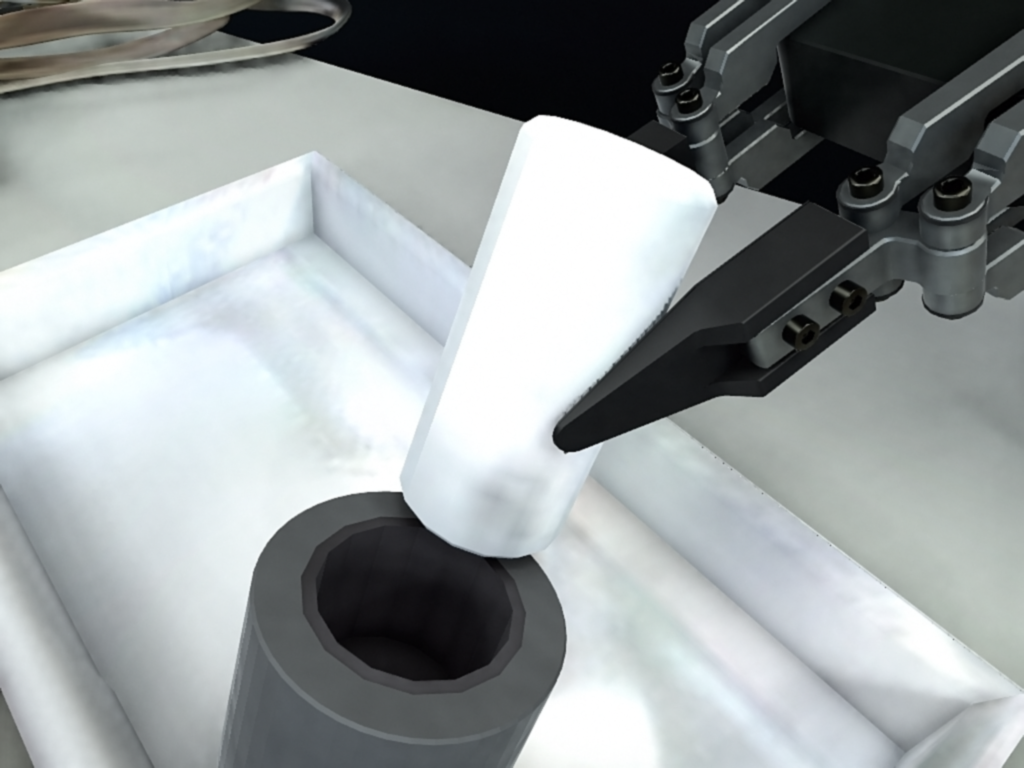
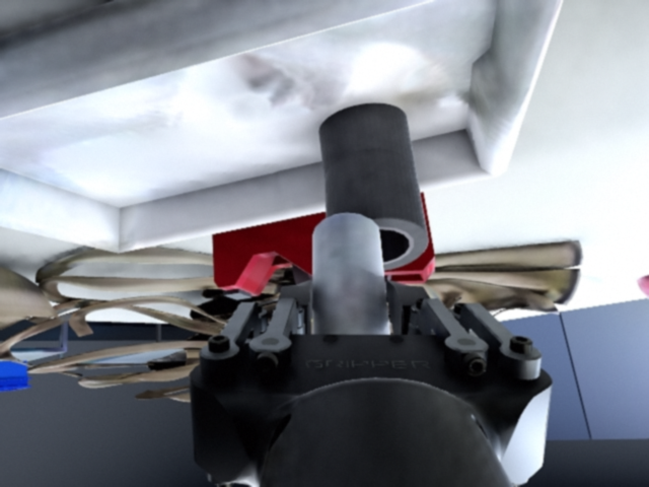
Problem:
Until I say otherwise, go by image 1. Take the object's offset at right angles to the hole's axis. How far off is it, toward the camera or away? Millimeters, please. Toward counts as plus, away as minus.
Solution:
-27.9 mm

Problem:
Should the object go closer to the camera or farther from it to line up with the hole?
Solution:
Closer

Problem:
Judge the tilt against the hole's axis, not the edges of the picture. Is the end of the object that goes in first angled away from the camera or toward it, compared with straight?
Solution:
toward

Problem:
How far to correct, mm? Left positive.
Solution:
5.4 mm

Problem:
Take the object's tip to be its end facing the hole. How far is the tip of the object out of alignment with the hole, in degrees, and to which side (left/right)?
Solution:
2 degrees, left
